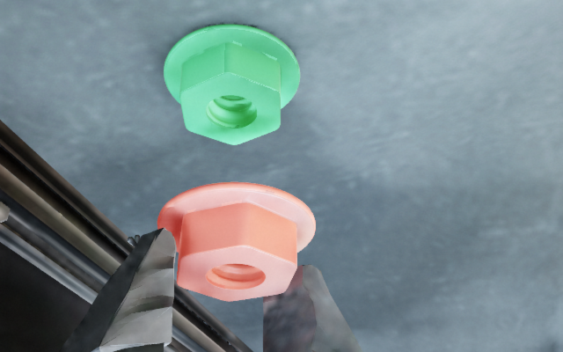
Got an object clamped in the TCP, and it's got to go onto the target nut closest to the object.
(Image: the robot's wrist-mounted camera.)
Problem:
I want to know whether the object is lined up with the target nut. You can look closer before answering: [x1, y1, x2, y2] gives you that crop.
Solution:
[120, 0, 410, 290]
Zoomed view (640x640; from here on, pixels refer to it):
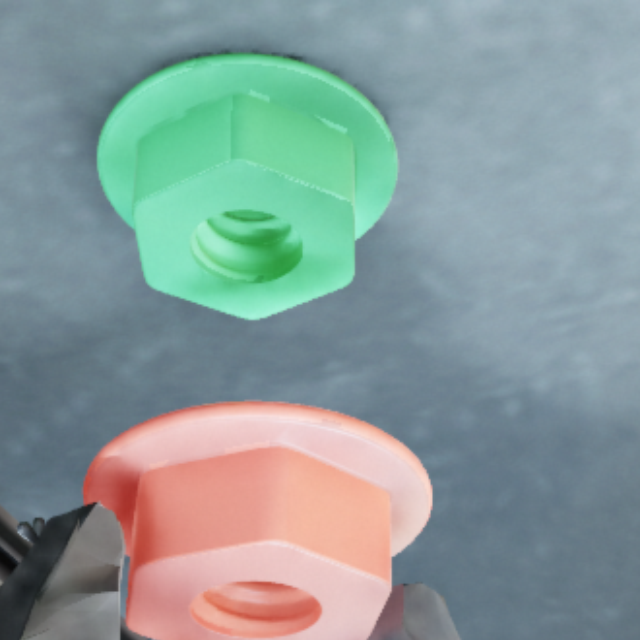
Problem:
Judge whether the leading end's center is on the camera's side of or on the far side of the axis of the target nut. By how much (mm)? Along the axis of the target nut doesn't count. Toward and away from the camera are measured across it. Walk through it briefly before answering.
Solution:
Leading end at (259, 493), target nut at (245, 248)
Gap along the axis ≈ 29.4 mm
Pushed straight on, it lands at (263, 265)
Its miss has a component of 16.6 px away from the camera
Scale that way ≈ 5.84 px/mm
Offset = 16.6 / 5.84 = 2.8 mm
Final answer: far side, 2.8 mm
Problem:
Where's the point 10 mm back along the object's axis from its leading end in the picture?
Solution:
(256, 584)
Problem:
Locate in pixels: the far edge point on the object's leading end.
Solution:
(256, 572)
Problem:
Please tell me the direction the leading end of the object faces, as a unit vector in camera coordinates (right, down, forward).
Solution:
[-0.02, -0.82, 0.57]
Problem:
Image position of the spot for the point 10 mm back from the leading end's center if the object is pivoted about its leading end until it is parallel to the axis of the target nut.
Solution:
(257, 584)
